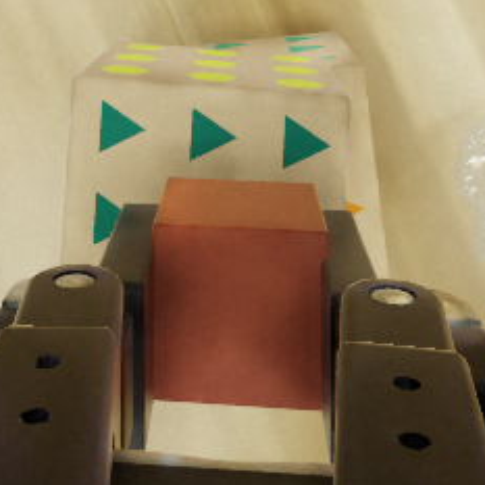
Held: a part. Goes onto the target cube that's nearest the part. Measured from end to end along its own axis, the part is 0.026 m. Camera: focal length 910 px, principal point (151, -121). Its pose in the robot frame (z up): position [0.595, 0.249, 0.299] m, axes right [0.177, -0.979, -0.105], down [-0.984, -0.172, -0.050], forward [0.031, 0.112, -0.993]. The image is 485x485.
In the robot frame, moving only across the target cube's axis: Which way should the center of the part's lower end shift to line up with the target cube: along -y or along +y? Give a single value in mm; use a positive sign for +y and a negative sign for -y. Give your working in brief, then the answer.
Move right ≈ -7.2 mm, along [0.08, -1.00, 0.00]
Move farther from the camera ≈ 2.3 mm, along [-1.00, -0.08, 0.00]
y: -7.2 × -1.0 + 2.3 × -0.08 = 7.0 mm
So: 7.0
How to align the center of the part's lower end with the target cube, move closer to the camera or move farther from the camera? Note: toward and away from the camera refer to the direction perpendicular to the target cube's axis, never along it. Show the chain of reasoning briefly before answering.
Leading end at (239, 253), target cube at (200, 229)
Gap along the axis ≈ 16.6 mm
Pushed straight on, it lands at (240, 221)
Its miss has a component of 12.4 px closer to the camera
Scale that way ≈ 5.37 px/mm
Offset = 12.4 / 5.37 = 2.3 mm
So: Farther
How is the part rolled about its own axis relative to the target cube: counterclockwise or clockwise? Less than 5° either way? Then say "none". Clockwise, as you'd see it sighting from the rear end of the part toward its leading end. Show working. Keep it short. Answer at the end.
Across its leading end, its midline runs from (165, 249) to (314, 257)
Matched to the target cube, that would run from (165, 246) to (314, 260)
So it's rolled about 3° counterclockwise
So: none
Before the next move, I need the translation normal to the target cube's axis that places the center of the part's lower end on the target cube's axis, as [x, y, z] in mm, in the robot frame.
[-2.9, 7.0, 0.0]
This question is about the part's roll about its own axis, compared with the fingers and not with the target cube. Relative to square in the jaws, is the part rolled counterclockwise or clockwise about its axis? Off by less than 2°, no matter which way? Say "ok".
ok
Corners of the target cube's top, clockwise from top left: (71, 76), (351, 99), (336, 389), (53, 356)
